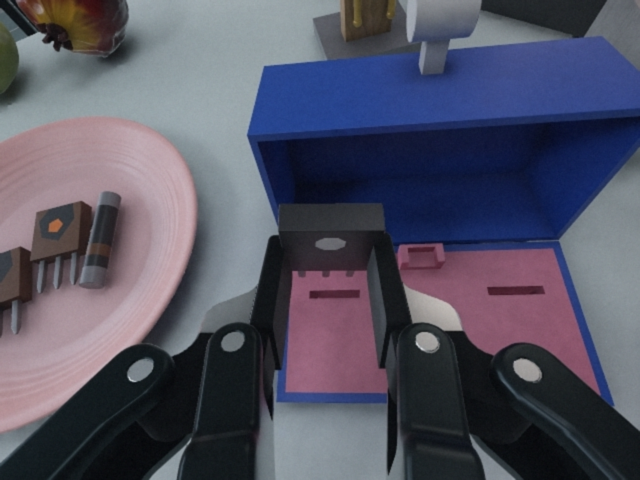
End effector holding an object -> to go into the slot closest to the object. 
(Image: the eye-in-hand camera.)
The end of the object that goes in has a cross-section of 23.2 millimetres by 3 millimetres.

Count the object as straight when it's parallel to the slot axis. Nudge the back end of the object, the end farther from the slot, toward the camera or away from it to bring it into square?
Away from it
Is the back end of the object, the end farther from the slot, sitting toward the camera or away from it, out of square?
Toward the camera
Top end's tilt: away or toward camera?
toward
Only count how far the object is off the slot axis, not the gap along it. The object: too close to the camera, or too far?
Too far
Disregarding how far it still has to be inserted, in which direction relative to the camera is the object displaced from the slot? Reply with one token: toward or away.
away
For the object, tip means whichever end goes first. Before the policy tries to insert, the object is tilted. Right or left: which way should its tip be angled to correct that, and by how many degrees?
Right, 6 degrees
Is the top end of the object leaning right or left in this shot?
Right.
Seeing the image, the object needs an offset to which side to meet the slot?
The right
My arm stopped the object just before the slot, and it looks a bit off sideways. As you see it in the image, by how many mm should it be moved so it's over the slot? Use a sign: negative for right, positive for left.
-2.1 mm
